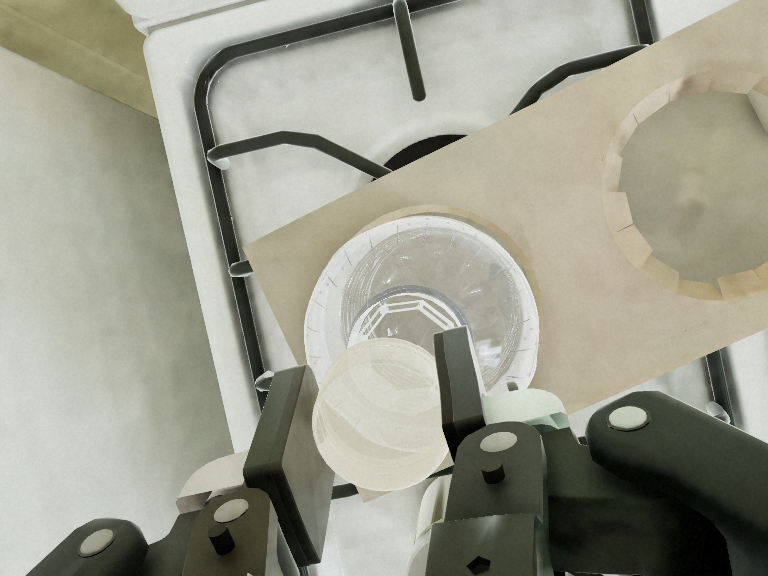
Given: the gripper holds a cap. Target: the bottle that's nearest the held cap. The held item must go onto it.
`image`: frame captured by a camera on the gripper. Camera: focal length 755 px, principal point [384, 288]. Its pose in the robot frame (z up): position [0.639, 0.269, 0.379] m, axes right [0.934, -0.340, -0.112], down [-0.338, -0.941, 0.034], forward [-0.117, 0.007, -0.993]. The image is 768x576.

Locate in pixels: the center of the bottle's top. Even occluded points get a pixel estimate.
[406, 353]
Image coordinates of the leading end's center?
[386, 402]
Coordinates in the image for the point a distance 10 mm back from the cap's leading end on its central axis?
[383, 421]
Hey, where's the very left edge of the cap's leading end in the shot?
[318, 402]
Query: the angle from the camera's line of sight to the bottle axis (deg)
8 deg
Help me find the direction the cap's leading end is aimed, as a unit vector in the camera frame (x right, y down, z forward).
[0.06, -0.21, 0.98]
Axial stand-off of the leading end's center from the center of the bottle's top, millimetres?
Hard to tell when looking along the axis: about 0 to 10 mm. A side view would settle it.
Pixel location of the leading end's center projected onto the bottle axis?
[404, 356]
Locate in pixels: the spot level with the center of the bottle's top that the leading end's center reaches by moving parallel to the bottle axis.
[388, 399]
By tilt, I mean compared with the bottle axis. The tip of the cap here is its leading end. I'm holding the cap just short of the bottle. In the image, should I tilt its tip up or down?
Down
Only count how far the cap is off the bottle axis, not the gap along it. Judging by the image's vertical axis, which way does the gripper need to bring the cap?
Up
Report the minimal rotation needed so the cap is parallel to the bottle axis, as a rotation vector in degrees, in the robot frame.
[-10, 1, 0]
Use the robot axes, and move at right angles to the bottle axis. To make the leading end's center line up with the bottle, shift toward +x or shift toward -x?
+x
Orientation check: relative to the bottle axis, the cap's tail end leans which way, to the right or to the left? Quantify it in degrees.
Right, 3 deg
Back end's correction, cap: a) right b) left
b
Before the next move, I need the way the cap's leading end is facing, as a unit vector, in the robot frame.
[0.02, 0.18, -0.98]
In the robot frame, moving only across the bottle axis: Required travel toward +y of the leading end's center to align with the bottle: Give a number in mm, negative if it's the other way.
7.7
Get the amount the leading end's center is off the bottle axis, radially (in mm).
10.3 mm
